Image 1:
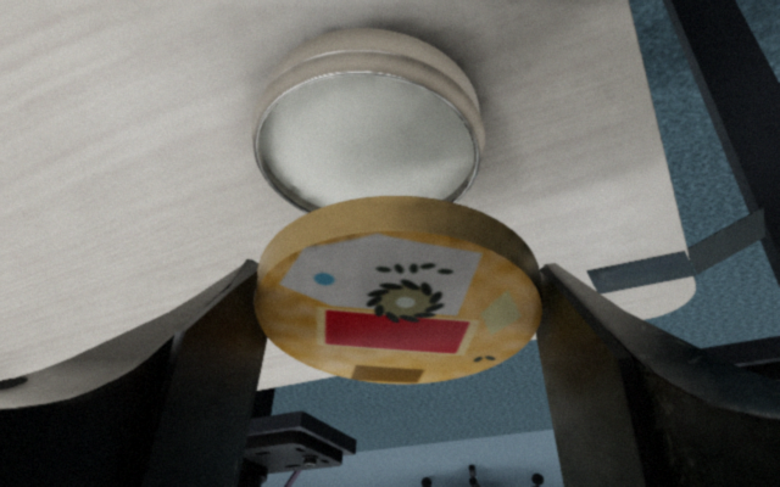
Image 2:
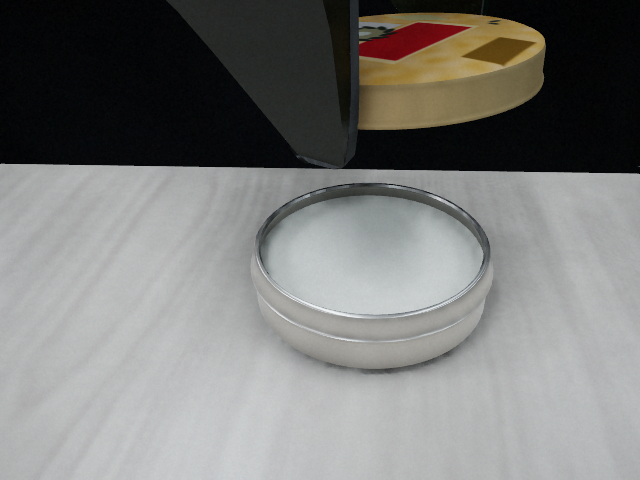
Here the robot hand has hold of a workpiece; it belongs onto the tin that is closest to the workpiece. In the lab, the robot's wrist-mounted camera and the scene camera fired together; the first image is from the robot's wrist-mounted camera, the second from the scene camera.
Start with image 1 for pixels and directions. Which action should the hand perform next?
Tilt the workpiece's back end 4 deg away from the viewer, pivoting on its leading end. Move the workpiece 10.6 mm to the left. Then push it straight on.
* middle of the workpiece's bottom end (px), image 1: [398, 290]
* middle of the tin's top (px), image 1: [366, 163]
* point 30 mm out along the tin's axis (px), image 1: [359, 246]
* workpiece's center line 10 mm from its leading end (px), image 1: [397, 325]
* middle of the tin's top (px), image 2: [370, 238]
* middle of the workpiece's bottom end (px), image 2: [395, 79]
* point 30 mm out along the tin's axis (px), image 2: [372, 141]
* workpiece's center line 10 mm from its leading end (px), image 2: [395, 38]
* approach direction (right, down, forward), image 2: [0.03, 0.82, 0.57]
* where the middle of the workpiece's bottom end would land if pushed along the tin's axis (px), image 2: [389, 221]
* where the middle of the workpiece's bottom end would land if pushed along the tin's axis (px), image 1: [402, 165]

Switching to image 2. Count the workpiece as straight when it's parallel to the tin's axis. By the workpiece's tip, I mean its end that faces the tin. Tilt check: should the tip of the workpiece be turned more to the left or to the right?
left

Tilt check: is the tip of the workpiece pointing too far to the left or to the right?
right
